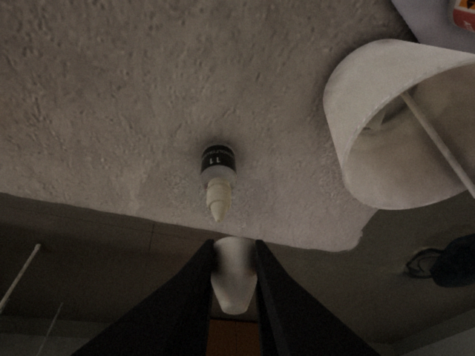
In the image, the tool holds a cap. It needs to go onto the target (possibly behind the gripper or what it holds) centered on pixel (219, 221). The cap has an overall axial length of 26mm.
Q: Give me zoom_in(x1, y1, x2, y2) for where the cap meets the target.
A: zoom_in(190, 206, 340, 356)
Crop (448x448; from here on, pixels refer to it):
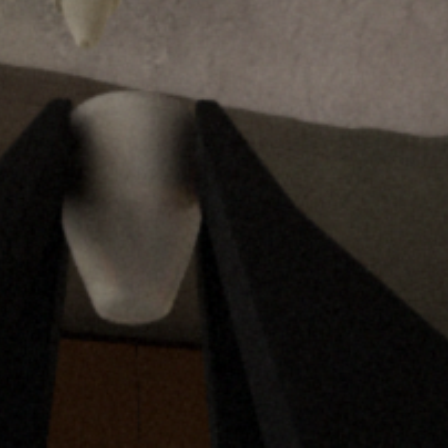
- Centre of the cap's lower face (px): [130, 127]
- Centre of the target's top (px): [87, 44]
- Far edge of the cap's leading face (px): [129, 161]
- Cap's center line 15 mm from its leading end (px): [131, 227]
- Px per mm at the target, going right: 5.9
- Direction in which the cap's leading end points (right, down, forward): [-0.03, -0.67, 0.74]
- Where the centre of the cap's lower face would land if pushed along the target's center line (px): [127, 28]
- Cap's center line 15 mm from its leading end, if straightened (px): [132, 226]
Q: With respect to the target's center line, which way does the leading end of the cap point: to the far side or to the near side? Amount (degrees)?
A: 1° to the near side
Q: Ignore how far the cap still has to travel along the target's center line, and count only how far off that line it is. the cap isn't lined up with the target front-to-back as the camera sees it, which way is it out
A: forward, toward the camera
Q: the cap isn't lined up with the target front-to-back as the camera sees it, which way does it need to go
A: back, away from the camera
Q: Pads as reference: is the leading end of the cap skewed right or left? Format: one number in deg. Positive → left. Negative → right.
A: 2
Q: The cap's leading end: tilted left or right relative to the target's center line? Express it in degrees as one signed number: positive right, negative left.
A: 0
